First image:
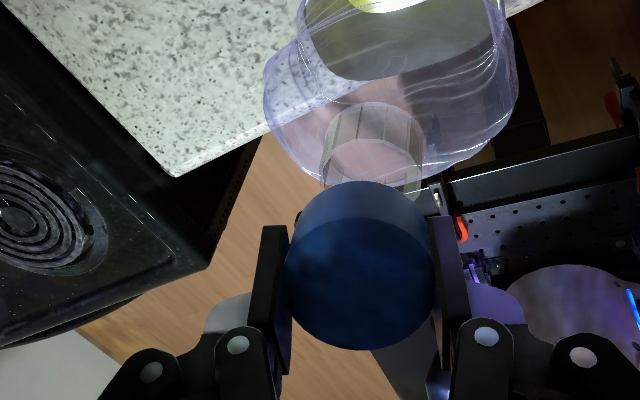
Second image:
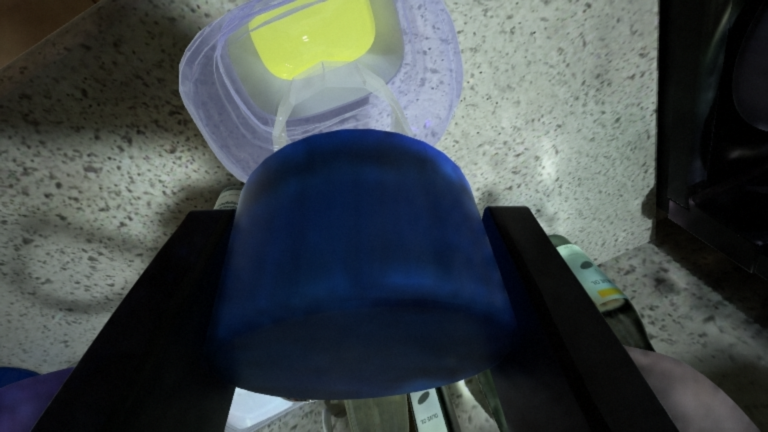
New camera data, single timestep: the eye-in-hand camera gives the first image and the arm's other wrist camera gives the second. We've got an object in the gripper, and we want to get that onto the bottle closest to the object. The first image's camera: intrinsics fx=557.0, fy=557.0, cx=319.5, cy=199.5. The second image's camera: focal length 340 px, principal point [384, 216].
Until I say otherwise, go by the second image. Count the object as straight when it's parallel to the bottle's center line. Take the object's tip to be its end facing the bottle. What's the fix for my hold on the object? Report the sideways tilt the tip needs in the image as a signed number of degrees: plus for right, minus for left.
-6.8°

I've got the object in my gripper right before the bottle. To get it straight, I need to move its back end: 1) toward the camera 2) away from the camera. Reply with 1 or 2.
1
